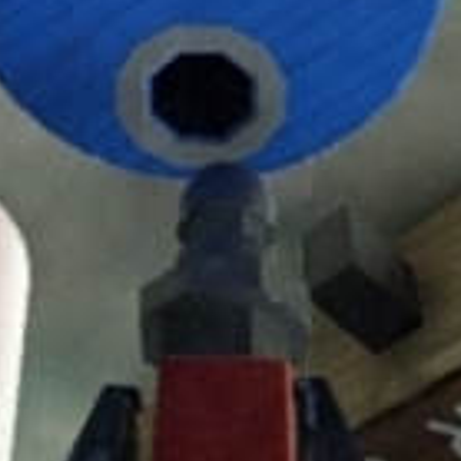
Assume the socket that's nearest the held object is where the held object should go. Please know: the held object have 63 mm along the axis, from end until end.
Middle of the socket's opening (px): (201, 99)
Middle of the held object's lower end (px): (226, 186)
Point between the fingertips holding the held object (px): (224, 375)
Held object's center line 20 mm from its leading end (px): (225, 314)
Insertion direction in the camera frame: [-0.01, -0.59, 0.81]
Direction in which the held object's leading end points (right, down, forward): [0.00, -0.72, 0.69]
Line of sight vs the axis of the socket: 33 deg
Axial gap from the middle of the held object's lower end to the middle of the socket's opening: 11.5 mm
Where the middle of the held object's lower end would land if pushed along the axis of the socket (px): (225, 134)
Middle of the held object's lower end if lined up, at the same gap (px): (200, 150)
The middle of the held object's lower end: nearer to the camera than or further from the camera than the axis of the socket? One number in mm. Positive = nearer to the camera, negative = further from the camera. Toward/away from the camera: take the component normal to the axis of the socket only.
-5.6
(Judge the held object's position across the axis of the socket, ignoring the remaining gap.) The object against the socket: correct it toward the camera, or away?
toward the camera
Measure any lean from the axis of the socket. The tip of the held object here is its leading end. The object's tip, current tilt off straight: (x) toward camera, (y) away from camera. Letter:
x
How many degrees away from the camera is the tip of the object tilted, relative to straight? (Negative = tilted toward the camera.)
-10°
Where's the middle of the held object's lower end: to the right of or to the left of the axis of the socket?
Right
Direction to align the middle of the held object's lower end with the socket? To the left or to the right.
Left
